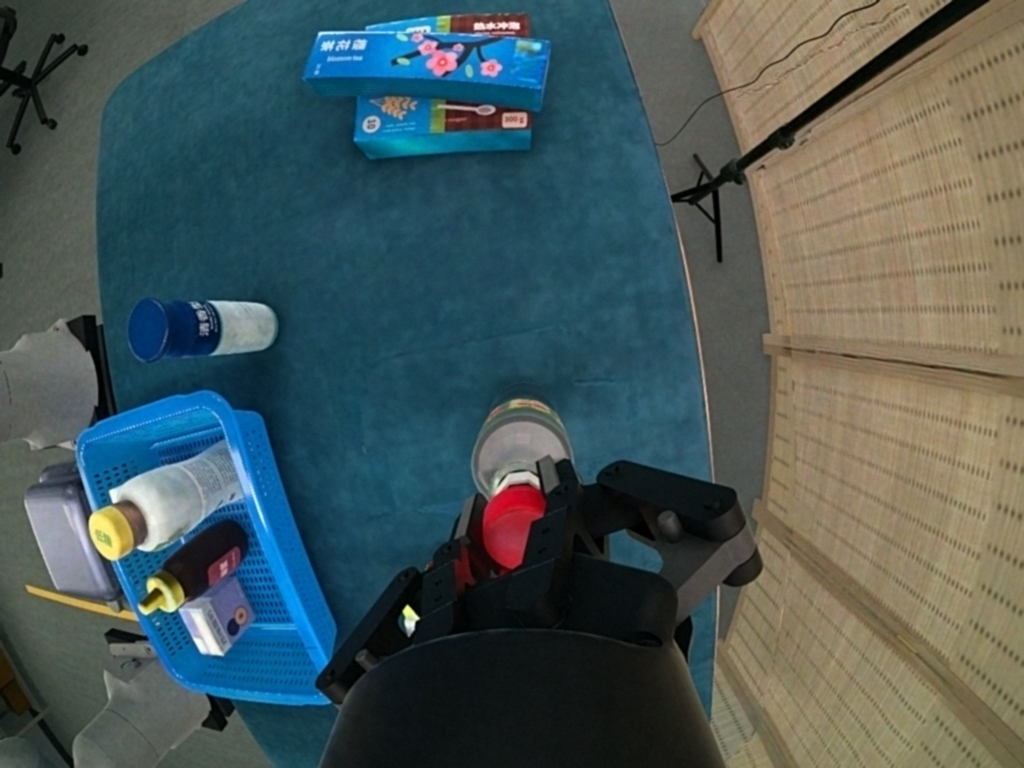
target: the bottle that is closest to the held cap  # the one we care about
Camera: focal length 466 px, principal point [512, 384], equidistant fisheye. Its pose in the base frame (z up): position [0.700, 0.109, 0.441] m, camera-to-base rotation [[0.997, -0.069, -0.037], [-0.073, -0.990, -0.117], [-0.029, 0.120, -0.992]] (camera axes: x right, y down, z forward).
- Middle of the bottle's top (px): [521, 504]
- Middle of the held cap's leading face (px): [522, 519]
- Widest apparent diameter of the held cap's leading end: 77 px
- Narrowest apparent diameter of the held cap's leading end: 66 px
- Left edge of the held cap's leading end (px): [483, 519]
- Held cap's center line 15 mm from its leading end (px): [522, 539]
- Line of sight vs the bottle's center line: 22°
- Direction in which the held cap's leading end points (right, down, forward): [0.01, -0.22, 0.98]
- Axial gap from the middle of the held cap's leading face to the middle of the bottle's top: 28.9 mm
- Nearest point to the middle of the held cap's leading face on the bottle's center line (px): [521, 530]
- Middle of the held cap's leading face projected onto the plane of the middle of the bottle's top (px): [522, 494]

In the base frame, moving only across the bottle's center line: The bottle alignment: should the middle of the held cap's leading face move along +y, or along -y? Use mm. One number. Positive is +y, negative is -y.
-4.7

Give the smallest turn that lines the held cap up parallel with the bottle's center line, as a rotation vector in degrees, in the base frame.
[-6, -1, 0]

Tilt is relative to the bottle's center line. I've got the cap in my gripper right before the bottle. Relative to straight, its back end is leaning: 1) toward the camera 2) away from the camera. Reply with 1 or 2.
2

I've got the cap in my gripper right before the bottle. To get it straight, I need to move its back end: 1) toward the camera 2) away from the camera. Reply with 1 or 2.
1

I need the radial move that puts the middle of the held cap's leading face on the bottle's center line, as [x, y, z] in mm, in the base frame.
[-0.7, -4.7, 0.0]

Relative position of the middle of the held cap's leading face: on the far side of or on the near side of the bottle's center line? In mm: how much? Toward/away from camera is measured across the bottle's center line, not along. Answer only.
Near side, 4.8 mm

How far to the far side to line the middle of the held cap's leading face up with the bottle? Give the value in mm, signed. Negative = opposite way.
4.8
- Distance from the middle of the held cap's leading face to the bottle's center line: 4.8 mm
